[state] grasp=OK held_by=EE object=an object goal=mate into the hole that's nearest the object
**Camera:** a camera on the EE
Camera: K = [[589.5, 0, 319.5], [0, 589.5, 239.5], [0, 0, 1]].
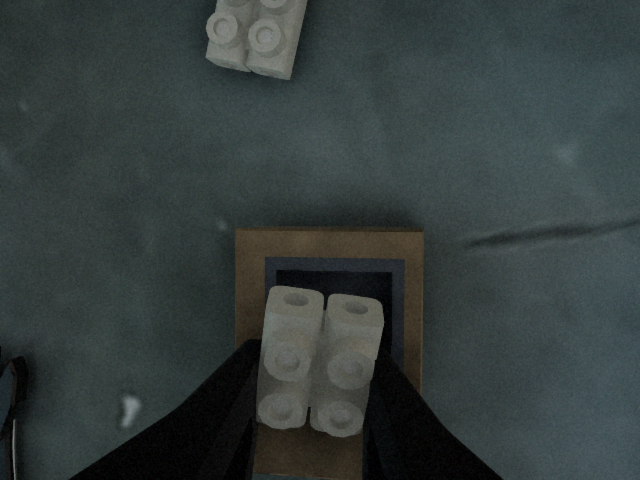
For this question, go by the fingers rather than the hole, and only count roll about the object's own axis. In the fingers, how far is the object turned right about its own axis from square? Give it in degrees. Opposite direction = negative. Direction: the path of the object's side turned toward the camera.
+5
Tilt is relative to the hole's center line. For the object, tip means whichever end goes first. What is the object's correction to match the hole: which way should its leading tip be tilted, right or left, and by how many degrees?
Right, 7 degrees
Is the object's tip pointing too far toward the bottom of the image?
No
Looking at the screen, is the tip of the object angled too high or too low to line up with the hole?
Too high
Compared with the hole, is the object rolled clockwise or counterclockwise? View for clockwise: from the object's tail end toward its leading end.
clockwise
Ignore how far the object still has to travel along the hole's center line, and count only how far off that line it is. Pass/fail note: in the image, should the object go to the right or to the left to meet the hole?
To the right
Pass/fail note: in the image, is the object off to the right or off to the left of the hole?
Off to the left
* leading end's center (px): (317, 344)
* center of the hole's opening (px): (332, 335)
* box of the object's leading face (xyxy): [259, 284, 380, 400]
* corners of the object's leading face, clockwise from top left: (272, 284), (380, 299), (359, 400), (259, 387)
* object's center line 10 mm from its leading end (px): (315, 375)
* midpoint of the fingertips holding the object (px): (314, 367)
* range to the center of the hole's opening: 12.5 cm
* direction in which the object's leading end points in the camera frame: [0.03, -0.39, 0.92]
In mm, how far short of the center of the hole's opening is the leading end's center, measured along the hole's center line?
Unclear when looking along the axis: probably 0 to 12 mm. A side view would settle it.
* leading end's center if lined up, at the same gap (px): (326, 345)
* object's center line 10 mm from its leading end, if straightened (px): (307, 357)
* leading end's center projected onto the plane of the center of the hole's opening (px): (325, 335)
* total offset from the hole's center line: 2 mm
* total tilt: 22 degrees
